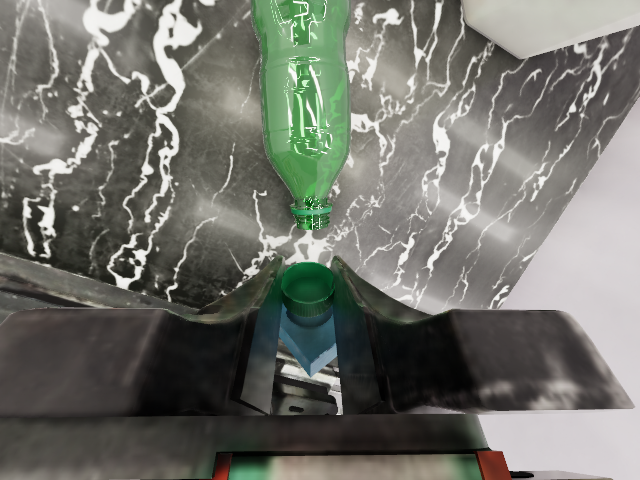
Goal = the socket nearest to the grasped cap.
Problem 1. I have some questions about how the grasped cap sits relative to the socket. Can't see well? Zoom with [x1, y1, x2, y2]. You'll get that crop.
[180, 220, 380, 420]
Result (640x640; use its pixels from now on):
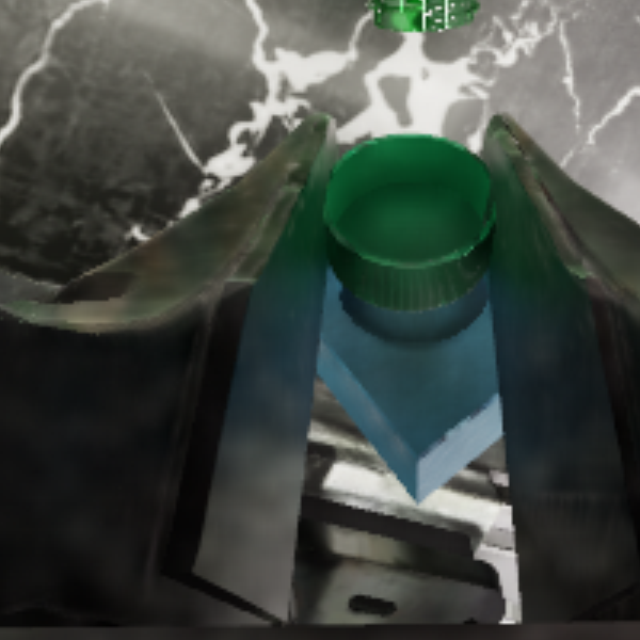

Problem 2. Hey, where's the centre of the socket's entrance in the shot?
(414, 277)

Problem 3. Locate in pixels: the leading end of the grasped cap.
(410, 243)

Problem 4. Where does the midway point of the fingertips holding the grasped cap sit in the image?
(410, 101)

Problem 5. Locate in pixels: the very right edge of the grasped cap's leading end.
(493, 243)

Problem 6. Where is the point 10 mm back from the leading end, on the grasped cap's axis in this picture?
(410, 205)

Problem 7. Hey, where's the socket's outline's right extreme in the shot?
(491, 276)

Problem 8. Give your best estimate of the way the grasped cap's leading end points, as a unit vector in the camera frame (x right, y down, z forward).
[-0.04, 0.78, 0.63]

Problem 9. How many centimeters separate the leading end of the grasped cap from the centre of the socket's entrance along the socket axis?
3.5 cm

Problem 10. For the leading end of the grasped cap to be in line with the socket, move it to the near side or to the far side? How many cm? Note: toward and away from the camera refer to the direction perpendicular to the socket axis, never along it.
Far side, 2.0 cm

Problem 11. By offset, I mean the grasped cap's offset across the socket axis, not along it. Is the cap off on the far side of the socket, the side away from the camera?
No
